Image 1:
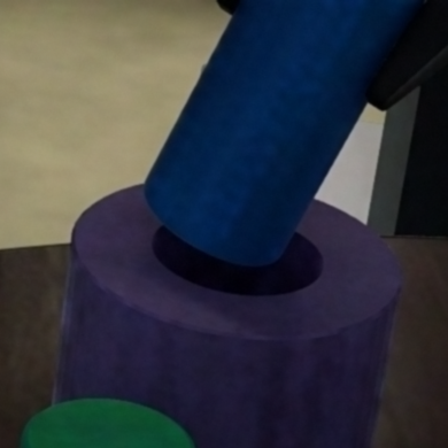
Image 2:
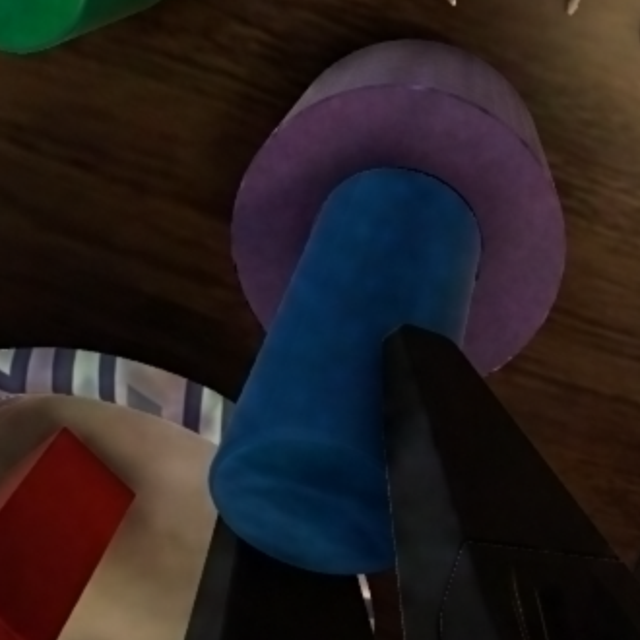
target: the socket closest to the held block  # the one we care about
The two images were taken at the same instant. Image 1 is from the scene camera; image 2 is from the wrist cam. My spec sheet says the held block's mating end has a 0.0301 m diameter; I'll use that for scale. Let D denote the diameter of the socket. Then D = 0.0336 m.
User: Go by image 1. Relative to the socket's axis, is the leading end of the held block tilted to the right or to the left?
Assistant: Left

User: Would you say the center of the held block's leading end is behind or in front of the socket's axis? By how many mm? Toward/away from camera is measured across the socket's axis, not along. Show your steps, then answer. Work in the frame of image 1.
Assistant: Image 1: leading end at (211, 221), socket at (237, 253)
Image 2: leading end at (400, 233), socket at (395, 250)
Let g be the gap along the axis, d the offset away from image 1's camera, and s the offset to the right in image 1
s ≈ -5.9 mm
In image 1 it looks 5.2 mm out along the axis: 0.89 g + 0.46 d = 5.2
In image 2 it looks 0.2 mm across the axis (right is positive): 0.96 d - 0.29 s = 0.2
Solving: g = 6.7 mm, d = -1.6 mm
=> 1.6 mm in front
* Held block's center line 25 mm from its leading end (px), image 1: (268, 114)
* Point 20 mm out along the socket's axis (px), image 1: (251, 160)
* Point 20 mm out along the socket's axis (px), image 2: (388, 293)
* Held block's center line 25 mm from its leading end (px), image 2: (372, 326)
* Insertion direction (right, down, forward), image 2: [0.08, -0.31, 0.95]
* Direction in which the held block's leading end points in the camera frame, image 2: [0.19, -0.57, 0.80]
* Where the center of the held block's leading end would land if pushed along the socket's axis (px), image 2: (402, 221)
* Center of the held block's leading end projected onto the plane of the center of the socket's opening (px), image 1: (206, 252)

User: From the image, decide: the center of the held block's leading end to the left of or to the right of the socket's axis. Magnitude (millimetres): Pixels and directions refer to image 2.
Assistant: 0.2 mm right

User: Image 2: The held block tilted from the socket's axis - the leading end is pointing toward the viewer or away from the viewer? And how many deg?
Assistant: 18 degrees toward

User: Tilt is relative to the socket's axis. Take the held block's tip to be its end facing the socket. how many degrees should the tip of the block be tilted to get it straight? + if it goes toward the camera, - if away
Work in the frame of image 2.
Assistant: -18°
